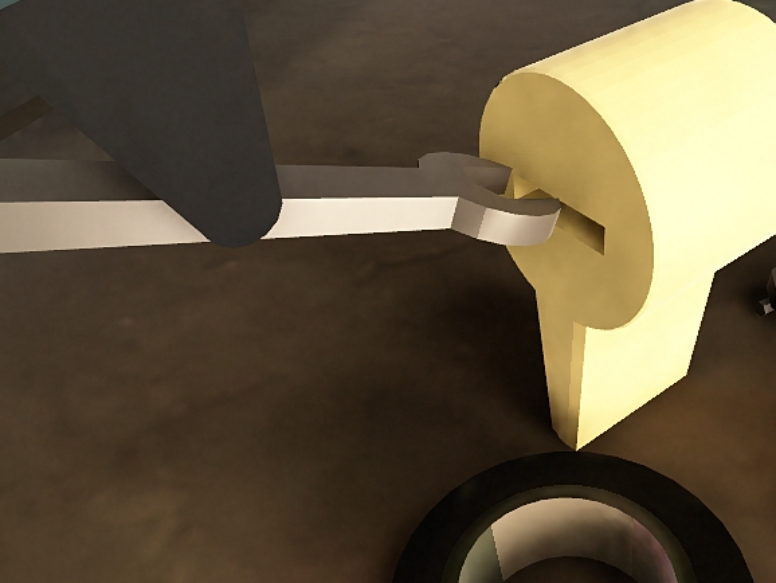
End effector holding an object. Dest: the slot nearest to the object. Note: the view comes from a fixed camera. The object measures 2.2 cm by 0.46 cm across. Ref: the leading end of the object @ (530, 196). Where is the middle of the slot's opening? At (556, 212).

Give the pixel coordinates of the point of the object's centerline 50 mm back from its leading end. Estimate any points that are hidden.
(209, 201)
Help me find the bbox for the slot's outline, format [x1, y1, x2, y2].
[512, 172, 605, 256]
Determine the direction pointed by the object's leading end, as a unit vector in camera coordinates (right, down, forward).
[0.72, -0.20, 0.66]
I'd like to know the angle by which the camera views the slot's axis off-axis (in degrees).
58 degrees
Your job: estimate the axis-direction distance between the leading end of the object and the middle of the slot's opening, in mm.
3 mm
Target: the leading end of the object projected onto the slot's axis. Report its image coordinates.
(541, 219)
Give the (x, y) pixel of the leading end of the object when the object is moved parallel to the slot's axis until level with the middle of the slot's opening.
(545, 188)
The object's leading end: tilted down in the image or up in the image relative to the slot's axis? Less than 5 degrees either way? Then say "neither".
down
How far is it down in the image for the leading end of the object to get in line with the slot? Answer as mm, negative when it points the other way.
4
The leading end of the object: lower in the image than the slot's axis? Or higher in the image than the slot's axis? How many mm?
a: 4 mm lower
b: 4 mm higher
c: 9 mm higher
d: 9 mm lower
b
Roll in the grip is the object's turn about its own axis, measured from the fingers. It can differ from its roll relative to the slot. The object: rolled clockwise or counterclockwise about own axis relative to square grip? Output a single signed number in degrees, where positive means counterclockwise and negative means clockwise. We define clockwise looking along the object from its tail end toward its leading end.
1
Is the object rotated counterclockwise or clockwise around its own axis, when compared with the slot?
clockwise
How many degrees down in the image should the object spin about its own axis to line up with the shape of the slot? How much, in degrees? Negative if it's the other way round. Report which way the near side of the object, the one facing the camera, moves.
-5
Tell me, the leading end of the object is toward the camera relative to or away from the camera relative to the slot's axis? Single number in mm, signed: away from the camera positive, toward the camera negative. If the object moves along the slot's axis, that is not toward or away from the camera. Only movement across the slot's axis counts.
0
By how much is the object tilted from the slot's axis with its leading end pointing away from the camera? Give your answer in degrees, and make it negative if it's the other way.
19
